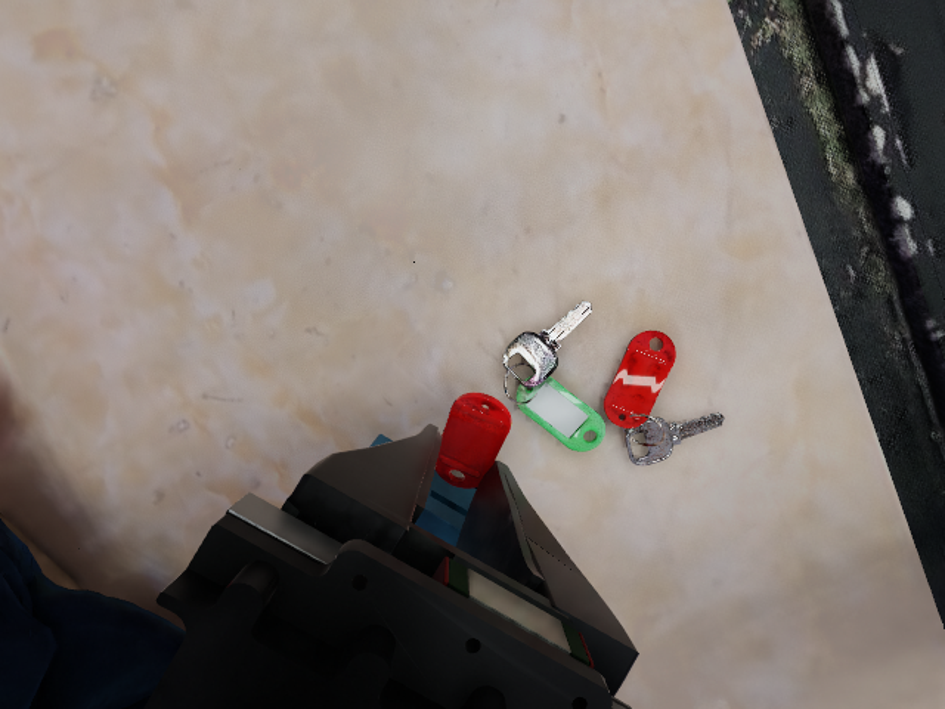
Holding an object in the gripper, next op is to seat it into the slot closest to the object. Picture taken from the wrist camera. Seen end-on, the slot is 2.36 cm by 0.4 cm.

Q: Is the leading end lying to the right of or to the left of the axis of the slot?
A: Left
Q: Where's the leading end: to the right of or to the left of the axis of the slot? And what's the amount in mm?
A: 6.0 mm left
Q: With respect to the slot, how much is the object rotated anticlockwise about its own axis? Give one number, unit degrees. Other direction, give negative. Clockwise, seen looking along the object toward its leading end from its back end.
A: 0
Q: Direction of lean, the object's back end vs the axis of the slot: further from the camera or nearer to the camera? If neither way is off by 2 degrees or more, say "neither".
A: Nearer
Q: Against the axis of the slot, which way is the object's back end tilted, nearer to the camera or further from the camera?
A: Nearer
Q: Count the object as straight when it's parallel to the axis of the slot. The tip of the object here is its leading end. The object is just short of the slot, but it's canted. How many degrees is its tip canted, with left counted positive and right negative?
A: -6°
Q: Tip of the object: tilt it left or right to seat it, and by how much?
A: Left by 6°
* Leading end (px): x=453, y=483
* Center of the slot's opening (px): x=455, y=507
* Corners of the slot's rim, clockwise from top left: x=432, y=490, x=481, y=518, x=479, y=524, x=429, y=495
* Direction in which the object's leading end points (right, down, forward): [-0.27, 0.77, 0.58]
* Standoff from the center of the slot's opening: 9.4 mm
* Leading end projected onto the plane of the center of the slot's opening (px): x=442, y=499
